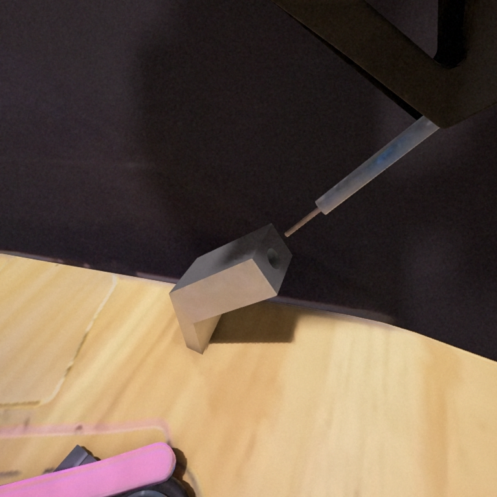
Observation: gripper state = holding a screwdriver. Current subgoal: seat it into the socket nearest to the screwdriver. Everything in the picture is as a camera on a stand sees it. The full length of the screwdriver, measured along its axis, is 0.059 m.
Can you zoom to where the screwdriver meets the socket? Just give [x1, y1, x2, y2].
[190, 160, 380, 350]
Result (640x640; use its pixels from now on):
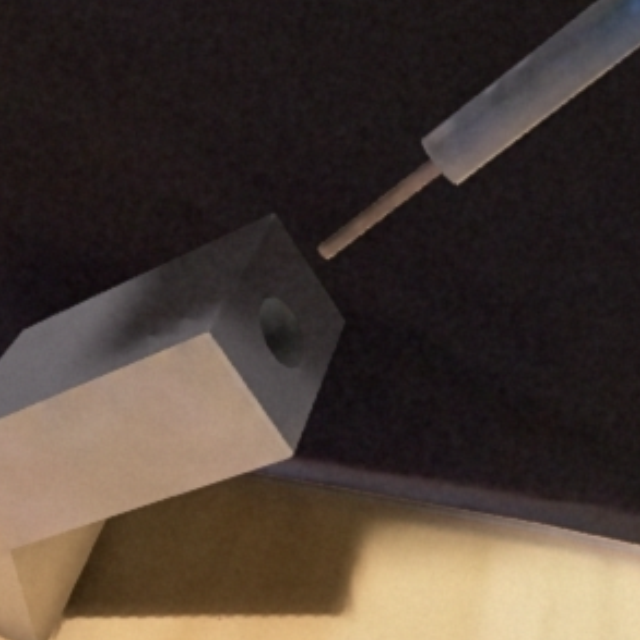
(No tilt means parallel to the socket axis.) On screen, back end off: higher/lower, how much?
Higher, 14°
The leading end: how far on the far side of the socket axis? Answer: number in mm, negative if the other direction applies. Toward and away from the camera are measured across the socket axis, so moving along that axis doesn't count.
-4
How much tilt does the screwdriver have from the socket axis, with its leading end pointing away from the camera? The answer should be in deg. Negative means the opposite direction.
-7
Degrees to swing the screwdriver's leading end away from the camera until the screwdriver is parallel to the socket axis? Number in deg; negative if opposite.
7
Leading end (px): (323, 252)
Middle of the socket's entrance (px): (282, 332)
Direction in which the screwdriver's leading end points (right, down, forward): [-0.72, 0.57, 0.40]
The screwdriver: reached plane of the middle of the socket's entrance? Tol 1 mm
No
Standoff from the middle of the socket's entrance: 10 mm
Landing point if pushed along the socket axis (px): (244, 287)
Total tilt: 15°
